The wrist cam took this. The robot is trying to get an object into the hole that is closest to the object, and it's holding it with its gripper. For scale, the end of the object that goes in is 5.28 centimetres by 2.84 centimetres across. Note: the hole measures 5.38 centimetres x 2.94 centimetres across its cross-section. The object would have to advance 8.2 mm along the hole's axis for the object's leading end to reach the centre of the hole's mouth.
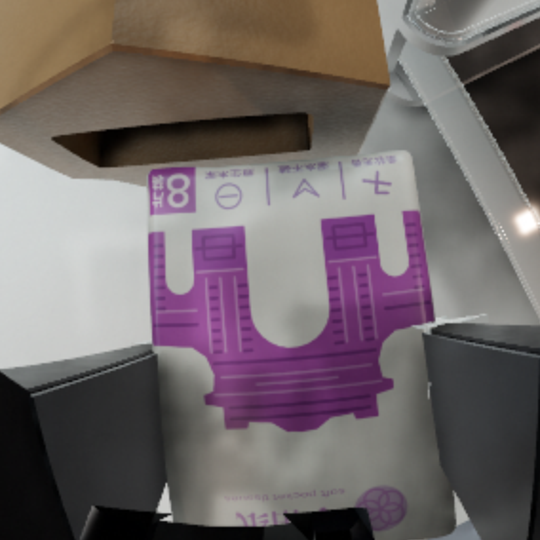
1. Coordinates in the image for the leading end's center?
[280, 177]
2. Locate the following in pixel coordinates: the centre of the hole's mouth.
[187, 143]
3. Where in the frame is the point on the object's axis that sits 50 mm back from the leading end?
[303, 415]
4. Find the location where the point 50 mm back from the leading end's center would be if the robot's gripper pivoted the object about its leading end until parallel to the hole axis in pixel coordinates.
[302, 410]
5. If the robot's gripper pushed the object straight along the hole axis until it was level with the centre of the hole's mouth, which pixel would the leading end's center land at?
[277, 140]
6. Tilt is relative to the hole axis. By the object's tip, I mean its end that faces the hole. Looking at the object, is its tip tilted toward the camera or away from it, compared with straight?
away
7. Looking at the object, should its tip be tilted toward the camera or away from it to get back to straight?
toward
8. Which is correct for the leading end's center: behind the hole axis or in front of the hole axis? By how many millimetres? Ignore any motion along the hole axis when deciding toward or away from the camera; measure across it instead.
Behind, 1 mm
